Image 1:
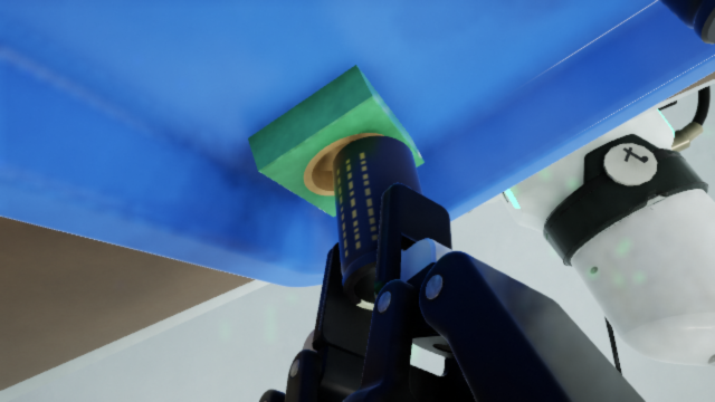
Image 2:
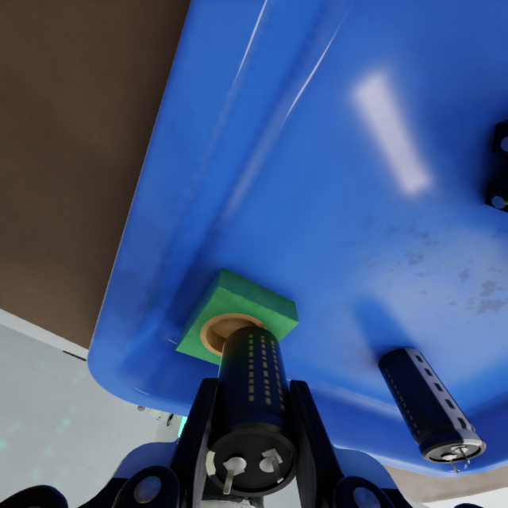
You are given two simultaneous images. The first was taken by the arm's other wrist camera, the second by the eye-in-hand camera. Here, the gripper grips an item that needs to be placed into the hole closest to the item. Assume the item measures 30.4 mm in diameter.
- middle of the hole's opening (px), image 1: [350, 166]
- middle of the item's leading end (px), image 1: [372, 164]
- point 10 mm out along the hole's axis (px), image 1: [359, 187]
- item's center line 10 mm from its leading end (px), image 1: [376, 184]
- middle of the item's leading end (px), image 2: [251, 350]
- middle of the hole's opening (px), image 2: [234, 337]
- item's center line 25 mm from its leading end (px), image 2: [252, 390]
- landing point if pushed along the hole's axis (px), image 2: [251, 339]
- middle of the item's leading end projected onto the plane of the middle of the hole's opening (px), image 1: [366, 151]
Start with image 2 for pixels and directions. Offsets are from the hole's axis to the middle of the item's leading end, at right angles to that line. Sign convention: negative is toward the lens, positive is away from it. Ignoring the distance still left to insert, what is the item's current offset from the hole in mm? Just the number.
1.5
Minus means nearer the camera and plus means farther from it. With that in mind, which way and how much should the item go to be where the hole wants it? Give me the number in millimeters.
-1.5 mm
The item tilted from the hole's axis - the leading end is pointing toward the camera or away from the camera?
away
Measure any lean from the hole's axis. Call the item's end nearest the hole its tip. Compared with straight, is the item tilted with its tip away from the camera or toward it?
It's tilted with its tip away from the camera.
